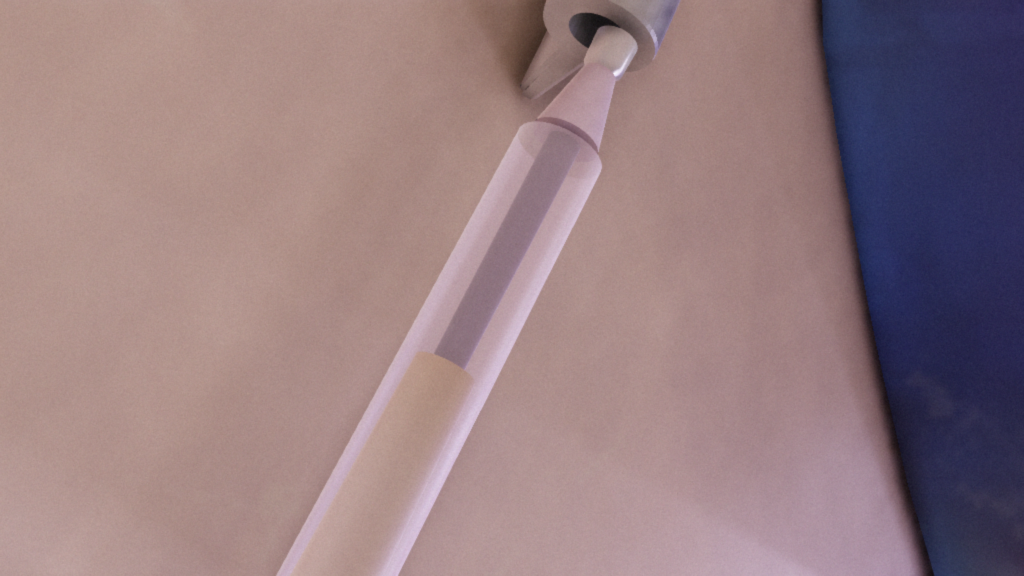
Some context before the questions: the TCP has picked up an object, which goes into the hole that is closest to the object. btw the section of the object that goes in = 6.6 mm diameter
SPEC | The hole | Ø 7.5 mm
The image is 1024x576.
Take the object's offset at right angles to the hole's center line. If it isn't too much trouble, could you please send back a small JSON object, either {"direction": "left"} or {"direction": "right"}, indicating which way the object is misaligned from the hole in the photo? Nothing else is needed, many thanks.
{"direction": "right"}
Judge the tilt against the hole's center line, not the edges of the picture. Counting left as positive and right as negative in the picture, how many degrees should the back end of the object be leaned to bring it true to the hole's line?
-2°
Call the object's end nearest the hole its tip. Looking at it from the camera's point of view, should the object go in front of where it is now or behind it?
behind
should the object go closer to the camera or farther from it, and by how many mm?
farther from the camera, 2.0 mm
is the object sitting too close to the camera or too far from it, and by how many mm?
too close to the camera, 2.0 mm
